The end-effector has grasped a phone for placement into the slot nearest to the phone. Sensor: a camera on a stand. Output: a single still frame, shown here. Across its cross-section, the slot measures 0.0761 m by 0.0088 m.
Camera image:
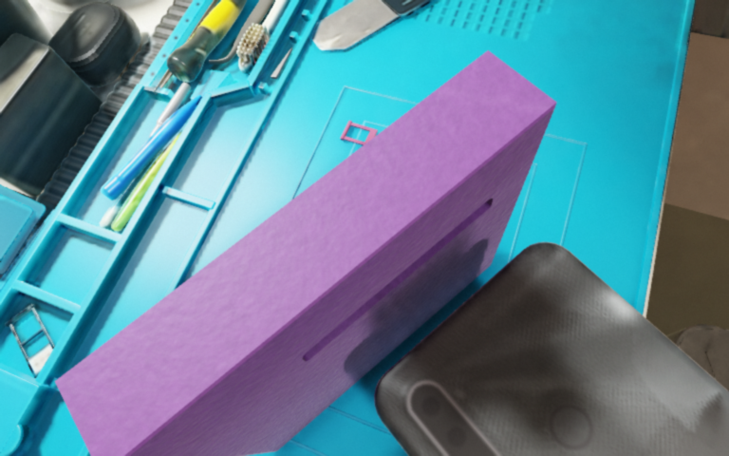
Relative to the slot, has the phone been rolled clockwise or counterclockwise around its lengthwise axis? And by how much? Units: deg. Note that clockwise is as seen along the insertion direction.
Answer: counterclockwise, 1°

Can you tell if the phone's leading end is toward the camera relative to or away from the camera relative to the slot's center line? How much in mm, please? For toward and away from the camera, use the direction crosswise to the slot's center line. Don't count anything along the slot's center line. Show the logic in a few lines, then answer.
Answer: Leading end at (456, 309), slot at (402, 277)
Gap along the axis ≈ 17.4 mm
Pushed straight in, it lands at (417, 268)
Its miss has a component of 4.7 px away from the camera
Scale that way ≈ 0.79 px/mm
Offset = 4.7 / 0.79 = 5.9 mm
Final answer: away, 5.9 mm

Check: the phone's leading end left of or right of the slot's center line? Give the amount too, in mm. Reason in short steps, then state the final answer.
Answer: Leading end at (456, 309), slot at (402, 277)
Gap along the axis ≈ 17.4 mm
Pushed straight in, it lands at (417, 268)
Its miss has a component of 17.2 px right
Scale that way ≈ 3.22 px/mm
Offset = 17.2 / 3.22 = 5.3 mm
Final answer: right, 5.3 mm

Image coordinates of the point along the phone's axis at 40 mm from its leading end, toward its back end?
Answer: (559, 419)

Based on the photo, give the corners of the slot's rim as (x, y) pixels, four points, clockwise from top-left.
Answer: (299, 357), (494, 195), (490, 207), (306, 362)

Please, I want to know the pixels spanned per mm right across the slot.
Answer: 3.3

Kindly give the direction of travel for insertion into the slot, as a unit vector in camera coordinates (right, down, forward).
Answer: [-0.63, -0.68, 0.37]

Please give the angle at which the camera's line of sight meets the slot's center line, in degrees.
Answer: 76°

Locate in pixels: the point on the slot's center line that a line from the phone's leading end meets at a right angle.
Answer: (441, 320)
